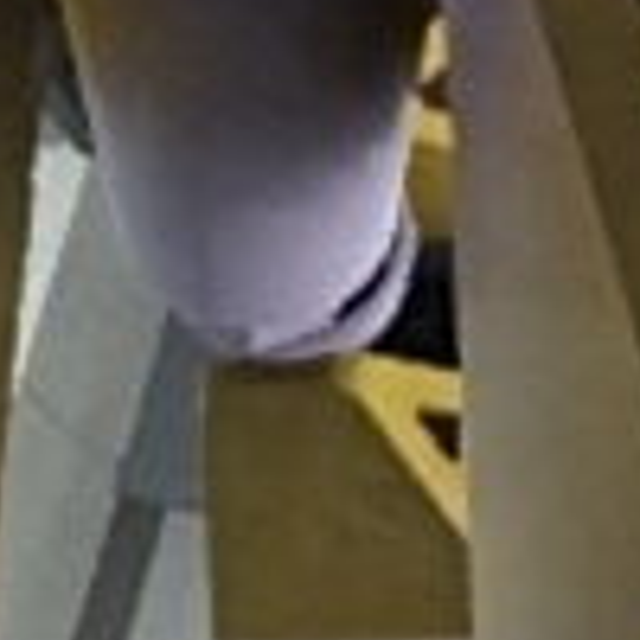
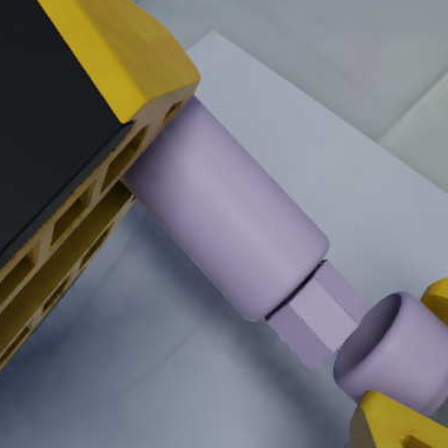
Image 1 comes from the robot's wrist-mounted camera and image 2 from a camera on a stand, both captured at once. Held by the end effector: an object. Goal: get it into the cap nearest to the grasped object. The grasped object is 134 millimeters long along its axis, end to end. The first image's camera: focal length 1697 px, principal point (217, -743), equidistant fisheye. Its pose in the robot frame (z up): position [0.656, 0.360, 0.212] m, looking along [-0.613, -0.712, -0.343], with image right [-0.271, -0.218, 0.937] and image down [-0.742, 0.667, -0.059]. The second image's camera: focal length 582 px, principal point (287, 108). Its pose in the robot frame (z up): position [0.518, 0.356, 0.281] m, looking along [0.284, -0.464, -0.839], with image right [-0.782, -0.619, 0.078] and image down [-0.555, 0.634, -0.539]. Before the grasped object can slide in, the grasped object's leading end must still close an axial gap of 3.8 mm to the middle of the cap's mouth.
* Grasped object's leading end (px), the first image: (256, 258)
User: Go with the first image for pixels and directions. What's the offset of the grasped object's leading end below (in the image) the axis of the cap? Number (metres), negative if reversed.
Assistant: 0.0032
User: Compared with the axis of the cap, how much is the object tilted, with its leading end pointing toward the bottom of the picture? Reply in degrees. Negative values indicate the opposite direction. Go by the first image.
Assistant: 5
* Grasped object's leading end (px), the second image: (337, 334)
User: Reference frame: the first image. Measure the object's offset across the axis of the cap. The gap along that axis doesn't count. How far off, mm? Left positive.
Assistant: 2.7 mm
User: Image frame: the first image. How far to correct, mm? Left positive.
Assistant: -2.7 mm
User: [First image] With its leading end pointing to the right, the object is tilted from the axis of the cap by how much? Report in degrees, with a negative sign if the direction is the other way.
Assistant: 0
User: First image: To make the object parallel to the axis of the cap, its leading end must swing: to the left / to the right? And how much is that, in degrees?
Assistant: 0 degrees
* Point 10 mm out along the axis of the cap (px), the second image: (328, 295)
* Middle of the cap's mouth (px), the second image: (368, 332)
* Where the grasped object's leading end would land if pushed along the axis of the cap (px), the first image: (257, 268)
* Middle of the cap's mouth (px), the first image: (288, 232)
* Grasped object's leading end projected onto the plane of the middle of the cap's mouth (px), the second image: (352, 349)
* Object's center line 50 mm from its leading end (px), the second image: (159, 141)
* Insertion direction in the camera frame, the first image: [0.03, 0.73, 0.68]
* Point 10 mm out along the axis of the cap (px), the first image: (289, 203)
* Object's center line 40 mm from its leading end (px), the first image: (251, 67)
